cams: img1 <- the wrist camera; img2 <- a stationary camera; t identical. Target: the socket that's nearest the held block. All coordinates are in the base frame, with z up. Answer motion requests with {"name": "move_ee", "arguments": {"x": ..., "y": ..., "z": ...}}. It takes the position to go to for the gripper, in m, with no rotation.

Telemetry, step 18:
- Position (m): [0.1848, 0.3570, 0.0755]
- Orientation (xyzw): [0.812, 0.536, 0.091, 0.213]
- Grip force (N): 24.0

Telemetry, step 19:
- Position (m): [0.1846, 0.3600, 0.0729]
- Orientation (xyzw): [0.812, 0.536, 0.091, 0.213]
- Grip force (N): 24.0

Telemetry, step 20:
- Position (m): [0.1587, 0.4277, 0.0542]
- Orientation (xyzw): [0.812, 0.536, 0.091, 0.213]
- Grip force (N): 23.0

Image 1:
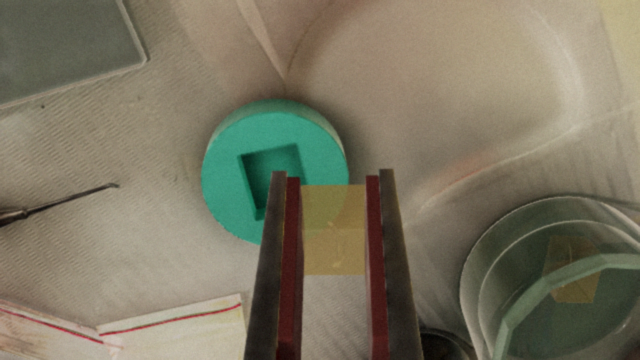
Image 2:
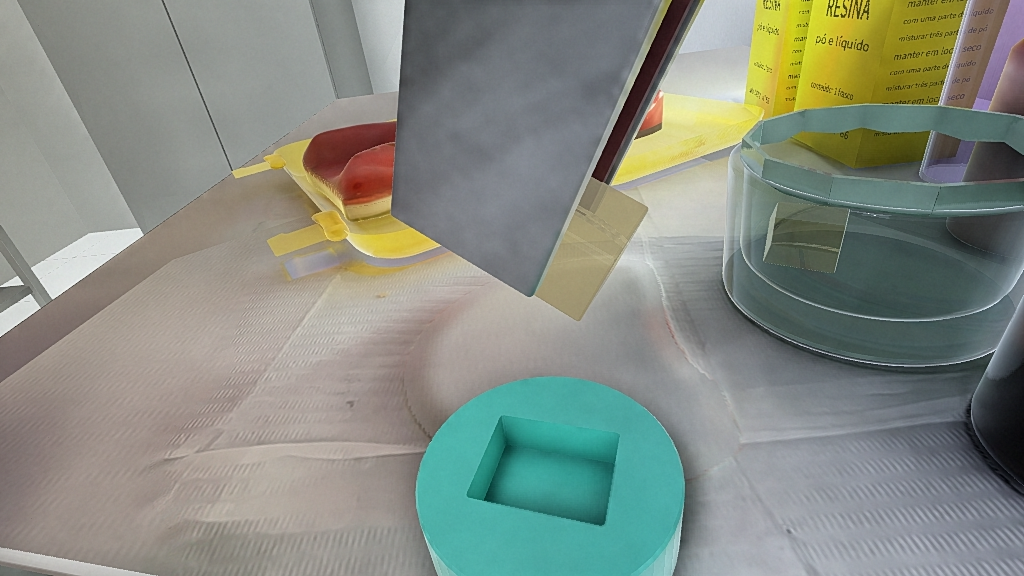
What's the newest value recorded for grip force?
23.0 N

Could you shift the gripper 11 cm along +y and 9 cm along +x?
{"name": "move_ee", "arguments": {"x": 0.2487, "y": 0.5377, "z": 0.0542}}
